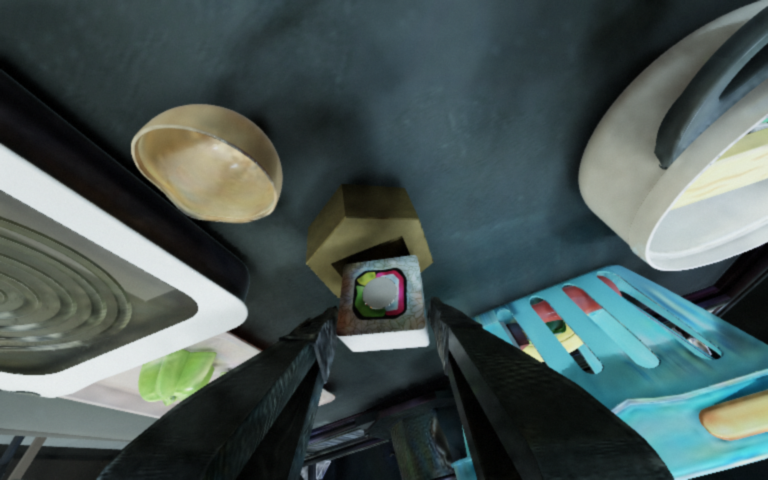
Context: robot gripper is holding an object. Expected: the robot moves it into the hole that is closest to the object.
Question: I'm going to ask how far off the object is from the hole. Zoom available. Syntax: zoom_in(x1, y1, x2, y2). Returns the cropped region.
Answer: zoom_in(320, 230, 490, 400)
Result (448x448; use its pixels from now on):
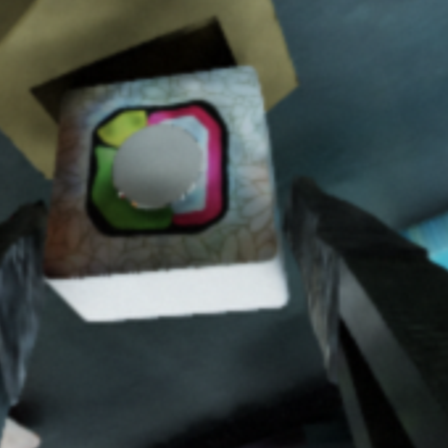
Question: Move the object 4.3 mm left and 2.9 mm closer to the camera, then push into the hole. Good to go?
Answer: No. Tilt the object's rear end 11° right and 5° closer to the camera, pivoting on its leading end. Roll it 7° counterclockwise, as seen from its rear end. Then make that move, and guide it straight in.
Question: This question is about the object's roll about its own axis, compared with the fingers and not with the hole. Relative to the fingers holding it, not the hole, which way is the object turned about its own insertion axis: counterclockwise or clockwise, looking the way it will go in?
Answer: Counterclockwise
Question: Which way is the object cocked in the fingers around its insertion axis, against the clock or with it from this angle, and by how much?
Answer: Against the clock, 8°
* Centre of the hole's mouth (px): (142, 88)
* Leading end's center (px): (168, 108)
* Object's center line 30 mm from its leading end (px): (170, 256)
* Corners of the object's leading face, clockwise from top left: (63, 90), (255, 64), (266, 124), (95, 145)
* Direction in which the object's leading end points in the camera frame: [-0.01, -0.76, 0.65]
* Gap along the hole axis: 4.1 mm
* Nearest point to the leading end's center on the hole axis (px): (145, 103)
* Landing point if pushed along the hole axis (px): (165, 92)
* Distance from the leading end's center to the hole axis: 5.2 mm
